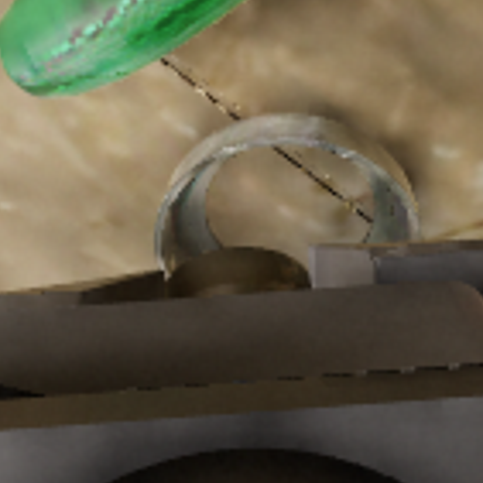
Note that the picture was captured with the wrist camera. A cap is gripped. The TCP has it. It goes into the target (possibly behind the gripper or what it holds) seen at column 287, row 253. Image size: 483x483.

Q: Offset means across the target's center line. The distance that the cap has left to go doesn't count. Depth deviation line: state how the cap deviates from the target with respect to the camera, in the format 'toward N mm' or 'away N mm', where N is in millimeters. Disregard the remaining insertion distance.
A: toward 4.1 mm
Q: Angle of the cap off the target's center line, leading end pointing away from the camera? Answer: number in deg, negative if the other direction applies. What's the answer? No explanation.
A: -17
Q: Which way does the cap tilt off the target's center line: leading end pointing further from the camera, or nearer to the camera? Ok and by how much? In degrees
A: 17° nearer
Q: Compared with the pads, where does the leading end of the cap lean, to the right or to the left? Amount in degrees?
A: Can't tell exactly from this view: probably between 39° left and 51° right. A closer look or another angle would help.
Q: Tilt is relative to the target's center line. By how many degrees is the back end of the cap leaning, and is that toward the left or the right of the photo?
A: 7°, toward the right.
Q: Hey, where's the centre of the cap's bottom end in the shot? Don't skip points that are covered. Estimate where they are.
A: [238, 286]
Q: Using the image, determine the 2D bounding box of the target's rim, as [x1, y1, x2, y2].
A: [161, 146, 414, 344]
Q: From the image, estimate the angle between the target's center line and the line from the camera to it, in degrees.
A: 39
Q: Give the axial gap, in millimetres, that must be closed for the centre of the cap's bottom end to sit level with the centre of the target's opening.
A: 17.6 mm
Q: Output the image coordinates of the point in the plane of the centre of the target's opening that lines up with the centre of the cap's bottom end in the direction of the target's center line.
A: [243, 236]
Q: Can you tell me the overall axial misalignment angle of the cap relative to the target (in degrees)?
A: 18
